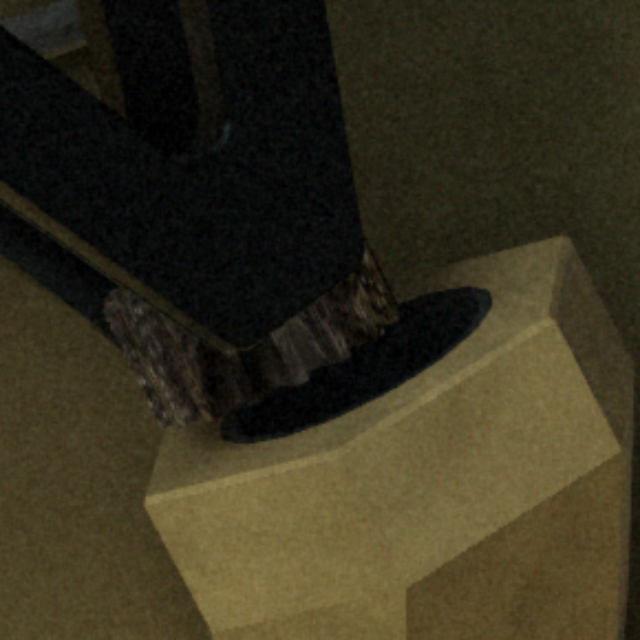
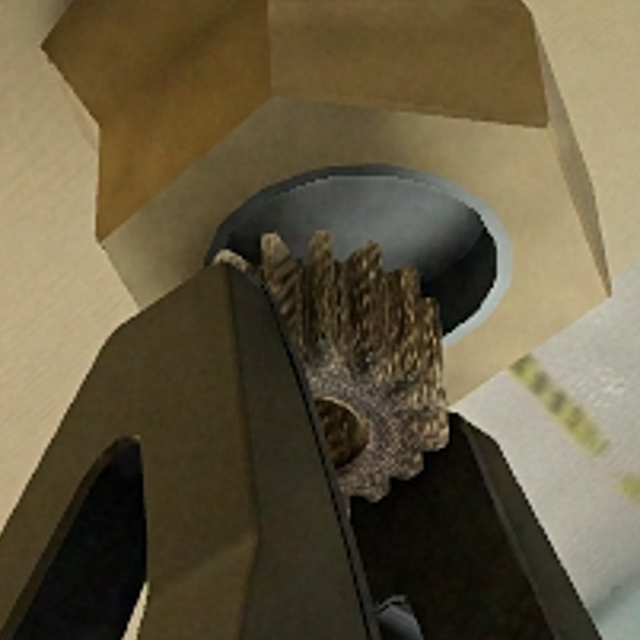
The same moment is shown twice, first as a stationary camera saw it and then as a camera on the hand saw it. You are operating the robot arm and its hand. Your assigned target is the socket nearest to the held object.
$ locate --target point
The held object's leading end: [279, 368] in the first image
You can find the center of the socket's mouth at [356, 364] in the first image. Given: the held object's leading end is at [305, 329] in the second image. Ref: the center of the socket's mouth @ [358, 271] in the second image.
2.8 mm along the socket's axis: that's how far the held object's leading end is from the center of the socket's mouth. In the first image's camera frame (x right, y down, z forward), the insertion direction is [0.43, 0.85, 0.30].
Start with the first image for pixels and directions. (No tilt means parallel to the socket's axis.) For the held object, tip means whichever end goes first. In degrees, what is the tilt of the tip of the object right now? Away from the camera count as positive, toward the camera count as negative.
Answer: -5°

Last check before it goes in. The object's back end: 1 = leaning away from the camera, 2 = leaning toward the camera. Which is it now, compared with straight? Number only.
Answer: 1
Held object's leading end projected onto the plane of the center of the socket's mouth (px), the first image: [296, 398]
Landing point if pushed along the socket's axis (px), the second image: [304, 301]

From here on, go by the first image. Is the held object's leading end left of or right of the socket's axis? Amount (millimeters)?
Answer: Left, 5.4 mm
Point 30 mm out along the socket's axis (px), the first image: [182, 32]

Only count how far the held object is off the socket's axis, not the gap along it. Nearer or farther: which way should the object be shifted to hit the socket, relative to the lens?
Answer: Farther

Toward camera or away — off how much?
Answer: 0.8 mm toward the camera.
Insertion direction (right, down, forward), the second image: [-0.01, -0.71, 0.71]
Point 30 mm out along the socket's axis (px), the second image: [381, 609]

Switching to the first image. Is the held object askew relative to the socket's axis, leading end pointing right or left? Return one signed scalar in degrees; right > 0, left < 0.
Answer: -2

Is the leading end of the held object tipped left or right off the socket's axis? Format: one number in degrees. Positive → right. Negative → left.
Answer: -2

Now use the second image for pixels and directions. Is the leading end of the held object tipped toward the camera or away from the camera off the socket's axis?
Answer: Away

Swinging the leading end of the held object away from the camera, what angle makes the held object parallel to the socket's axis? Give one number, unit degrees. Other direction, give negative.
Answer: -5
